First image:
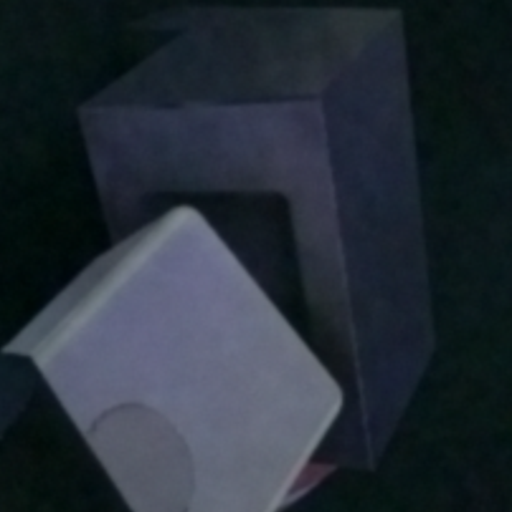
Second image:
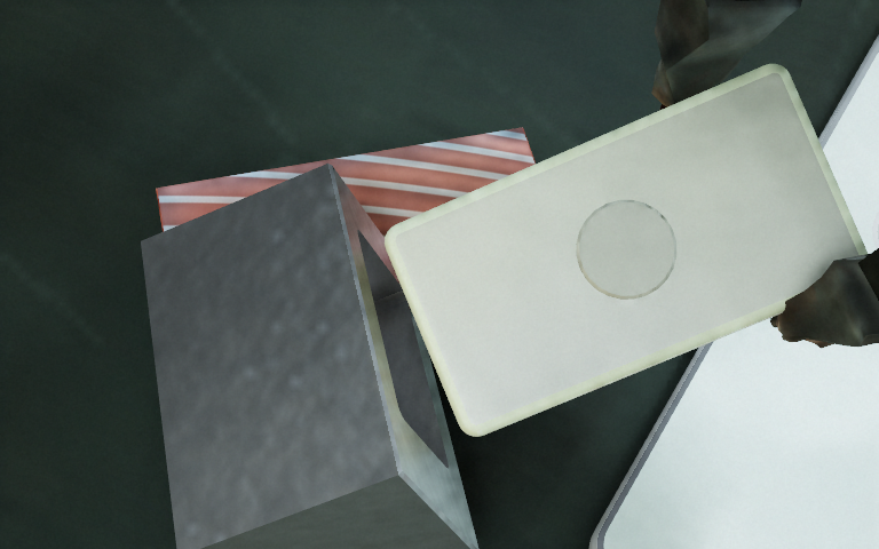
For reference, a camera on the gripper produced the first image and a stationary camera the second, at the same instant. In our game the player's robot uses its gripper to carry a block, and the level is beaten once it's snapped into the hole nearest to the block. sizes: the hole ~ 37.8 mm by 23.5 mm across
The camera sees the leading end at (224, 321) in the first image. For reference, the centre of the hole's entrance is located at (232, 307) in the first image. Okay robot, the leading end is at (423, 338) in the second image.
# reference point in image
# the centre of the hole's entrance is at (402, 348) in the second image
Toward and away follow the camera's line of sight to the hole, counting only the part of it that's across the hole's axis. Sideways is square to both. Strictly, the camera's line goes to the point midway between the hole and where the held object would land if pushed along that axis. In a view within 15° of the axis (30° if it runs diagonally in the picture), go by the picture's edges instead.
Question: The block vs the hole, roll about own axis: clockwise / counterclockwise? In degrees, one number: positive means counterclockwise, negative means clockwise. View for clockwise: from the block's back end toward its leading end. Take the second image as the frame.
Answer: 29

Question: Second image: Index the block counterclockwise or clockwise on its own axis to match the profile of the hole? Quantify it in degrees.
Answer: clockwise, 29°

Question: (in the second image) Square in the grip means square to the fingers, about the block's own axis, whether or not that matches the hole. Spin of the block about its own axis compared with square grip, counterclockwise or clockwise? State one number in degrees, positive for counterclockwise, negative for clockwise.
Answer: 13

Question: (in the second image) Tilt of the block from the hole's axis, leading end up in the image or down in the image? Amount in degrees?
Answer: down, 1°

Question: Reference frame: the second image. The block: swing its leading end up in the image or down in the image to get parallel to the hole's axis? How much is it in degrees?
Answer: up, 1°

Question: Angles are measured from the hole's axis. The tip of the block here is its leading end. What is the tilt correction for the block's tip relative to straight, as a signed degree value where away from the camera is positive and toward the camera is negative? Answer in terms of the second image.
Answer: +8°

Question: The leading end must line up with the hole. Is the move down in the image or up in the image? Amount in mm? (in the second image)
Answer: 0 mm
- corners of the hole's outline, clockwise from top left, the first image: (136, 192), (286, 190), (324, 418), (188, 404)
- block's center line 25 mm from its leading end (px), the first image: (131, 430)
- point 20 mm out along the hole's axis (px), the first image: (173, 381)
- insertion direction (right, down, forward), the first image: [0.46, -0.53, 0.71]
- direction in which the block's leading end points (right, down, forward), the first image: [0.53, -0.59, 0.60]
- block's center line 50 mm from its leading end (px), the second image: (701, 226)
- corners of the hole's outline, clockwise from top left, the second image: (355, 225), (404, 291), (450, 472), (400, 415)
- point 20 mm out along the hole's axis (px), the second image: (512, 305)
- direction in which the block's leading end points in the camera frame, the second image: [-0.93, 0.37, 0.01]
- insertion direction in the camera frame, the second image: [-0.92, 0.36, 0.16]
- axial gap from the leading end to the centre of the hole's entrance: 4 mm
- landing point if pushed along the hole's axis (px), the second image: (401, 346)
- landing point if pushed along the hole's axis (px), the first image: (235, 308)

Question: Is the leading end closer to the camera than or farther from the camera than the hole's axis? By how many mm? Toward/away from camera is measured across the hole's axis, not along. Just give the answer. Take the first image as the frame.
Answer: 0 mm
